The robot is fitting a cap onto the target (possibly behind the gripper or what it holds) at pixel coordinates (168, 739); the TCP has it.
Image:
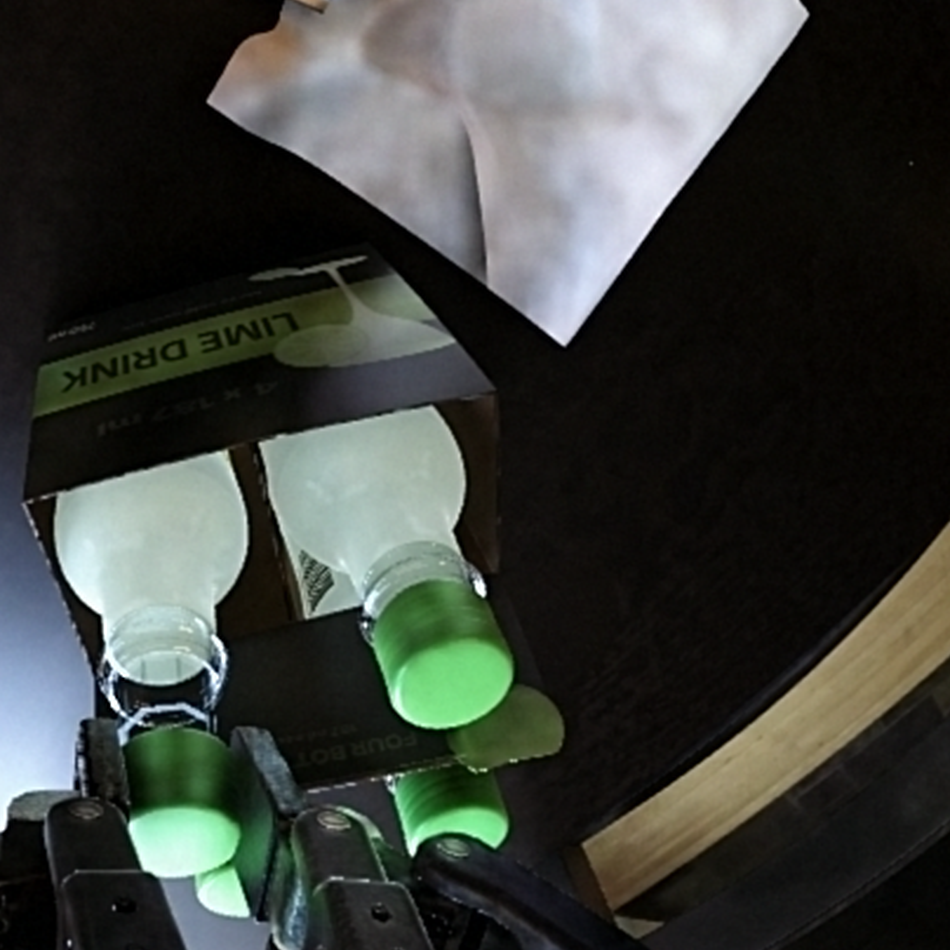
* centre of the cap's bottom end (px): (171, 768)
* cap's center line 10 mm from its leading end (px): (174, 809)
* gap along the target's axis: 5.4 mm
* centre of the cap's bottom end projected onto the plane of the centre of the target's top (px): (170, 747)
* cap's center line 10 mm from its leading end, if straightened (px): (174, 808)

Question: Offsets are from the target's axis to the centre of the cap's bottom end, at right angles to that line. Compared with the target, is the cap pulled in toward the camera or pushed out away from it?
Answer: Pushed out

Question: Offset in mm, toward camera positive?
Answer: -2.5 mm

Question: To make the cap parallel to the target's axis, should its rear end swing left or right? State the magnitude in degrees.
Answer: right, 0.4°
